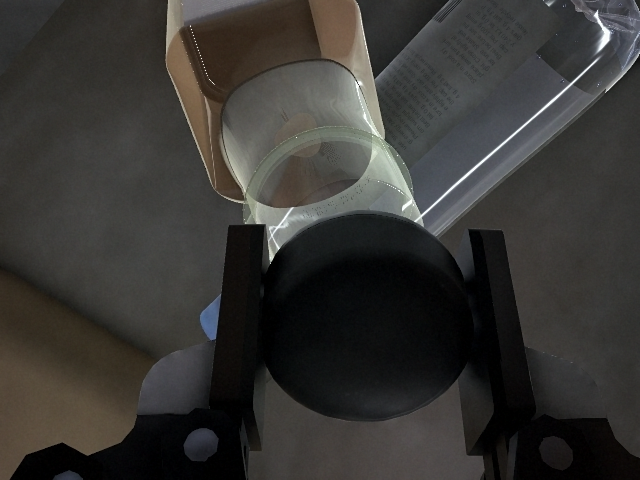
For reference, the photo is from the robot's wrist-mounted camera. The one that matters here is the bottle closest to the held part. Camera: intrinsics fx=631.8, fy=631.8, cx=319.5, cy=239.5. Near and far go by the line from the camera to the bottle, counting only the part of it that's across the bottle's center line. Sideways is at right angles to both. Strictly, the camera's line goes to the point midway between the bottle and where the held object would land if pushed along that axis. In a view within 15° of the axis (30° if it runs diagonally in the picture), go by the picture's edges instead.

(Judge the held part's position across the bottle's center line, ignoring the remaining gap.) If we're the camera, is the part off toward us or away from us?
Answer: away from us
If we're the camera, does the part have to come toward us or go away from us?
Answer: toward us
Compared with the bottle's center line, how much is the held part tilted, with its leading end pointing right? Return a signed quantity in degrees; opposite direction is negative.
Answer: +9
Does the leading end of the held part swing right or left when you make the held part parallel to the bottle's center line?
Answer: Left
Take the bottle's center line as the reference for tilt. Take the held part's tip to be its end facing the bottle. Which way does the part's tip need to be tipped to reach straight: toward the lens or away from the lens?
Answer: Toward the lens, by 7°.
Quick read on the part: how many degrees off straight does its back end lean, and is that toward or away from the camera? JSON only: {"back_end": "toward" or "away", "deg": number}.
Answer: {"back_end": "toward", "deg": 7}
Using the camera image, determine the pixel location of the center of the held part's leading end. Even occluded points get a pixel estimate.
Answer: [361, 298]
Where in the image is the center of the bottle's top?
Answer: [352, 249]
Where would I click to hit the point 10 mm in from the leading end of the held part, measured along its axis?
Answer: [364, 327]
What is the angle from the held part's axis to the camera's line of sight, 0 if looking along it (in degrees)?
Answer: 33
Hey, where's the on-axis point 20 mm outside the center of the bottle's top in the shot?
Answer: [379, 308]
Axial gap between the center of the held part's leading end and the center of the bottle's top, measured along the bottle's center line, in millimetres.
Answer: 5 mm
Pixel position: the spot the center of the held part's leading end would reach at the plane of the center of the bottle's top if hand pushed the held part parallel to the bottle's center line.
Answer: [355, 283]
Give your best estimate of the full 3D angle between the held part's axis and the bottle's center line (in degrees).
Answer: 12
